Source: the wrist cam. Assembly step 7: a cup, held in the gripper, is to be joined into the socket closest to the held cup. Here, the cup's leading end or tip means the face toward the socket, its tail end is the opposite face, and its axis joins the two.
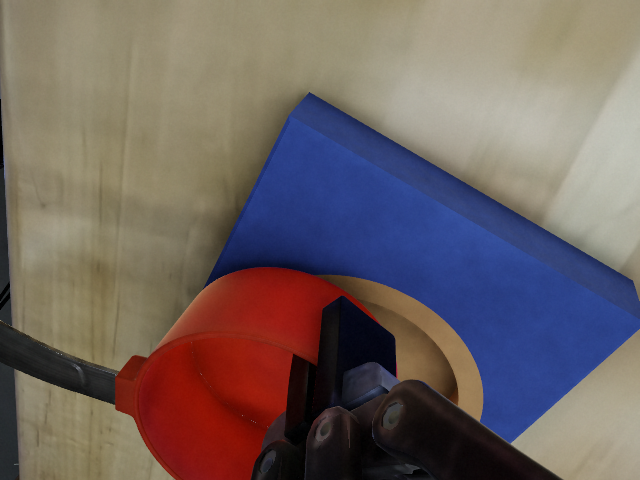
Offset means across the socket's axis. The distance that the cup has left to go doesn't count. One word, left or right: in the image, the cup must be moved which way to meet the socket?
right
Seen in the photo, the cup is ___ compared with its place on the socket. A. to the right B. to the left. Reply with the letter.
B
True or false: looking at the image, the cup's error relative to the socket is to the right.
False
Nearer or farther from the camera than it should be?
nearer
